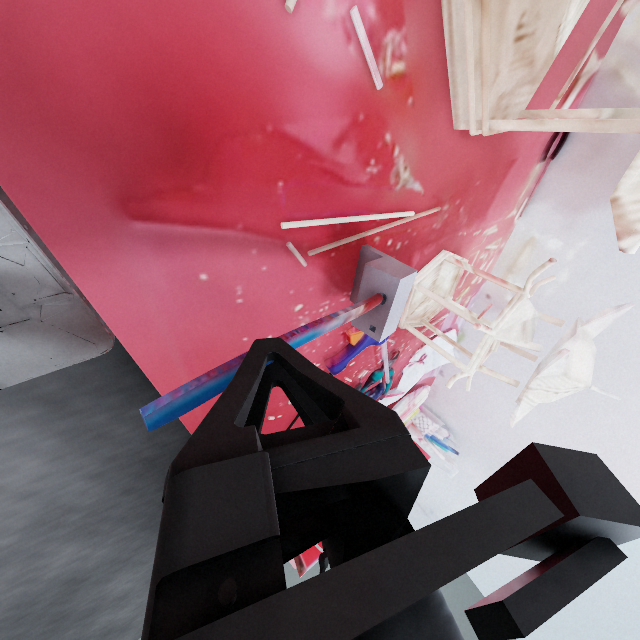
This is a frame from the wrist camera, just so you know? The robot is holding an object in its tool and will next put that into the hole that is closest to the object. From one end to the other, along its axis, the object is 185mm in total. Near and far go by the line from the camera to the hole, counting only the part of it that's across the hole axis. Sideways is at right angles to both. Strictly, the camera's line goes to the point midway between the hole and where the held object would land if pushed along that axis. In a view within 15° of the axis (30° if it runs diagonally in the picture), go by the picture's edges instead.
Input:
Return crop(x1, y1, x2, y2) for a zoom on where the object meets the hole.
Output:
crop(310, 240, 410, 340)
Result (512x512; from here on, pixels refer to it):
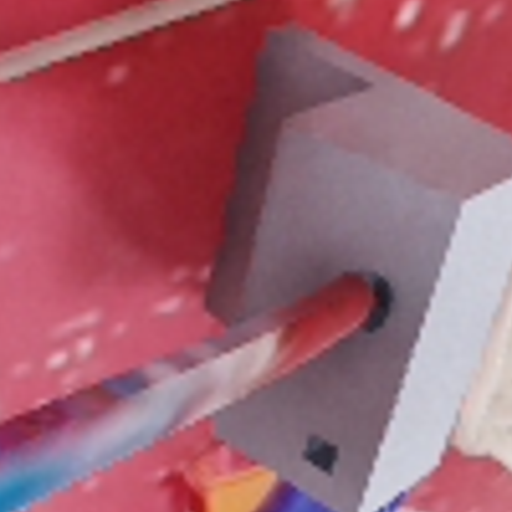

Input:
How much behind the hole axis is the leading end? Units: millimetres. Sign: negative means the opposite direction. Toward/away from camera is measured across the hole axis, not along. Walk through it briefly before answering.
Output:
Leading end at (350, 299), hole at (366, 300)
Gap along the axis ≈ 0.2 mm
Pushed straight in, it lands at (351, 298)
Its miss has a component of 12.1 px away from the viewer
Scale that way ≈ 4.64 px/mm
Offset = 12.1 / 4.64 = 2.6 mm
Answer: +2.6

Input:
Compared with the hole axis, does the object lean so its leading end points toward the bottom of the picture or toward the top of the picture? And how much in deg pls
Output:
1 degree down

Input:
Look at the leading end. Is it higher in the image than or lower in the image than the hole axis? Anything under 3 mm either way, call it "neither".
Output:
neither

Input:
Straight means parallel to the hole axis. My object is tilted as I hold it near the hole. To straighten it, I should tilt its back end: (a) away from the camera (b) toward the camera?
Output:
a

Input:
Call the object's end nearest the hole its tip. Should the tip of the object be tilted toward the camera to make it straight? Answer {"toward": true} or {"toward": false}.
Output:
{"toward": true}
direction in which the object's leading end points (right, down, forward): [0.66, -0.32, 0.68]
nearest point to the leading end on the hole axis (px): (365, 301)
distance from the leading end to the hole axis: 3.1 mm
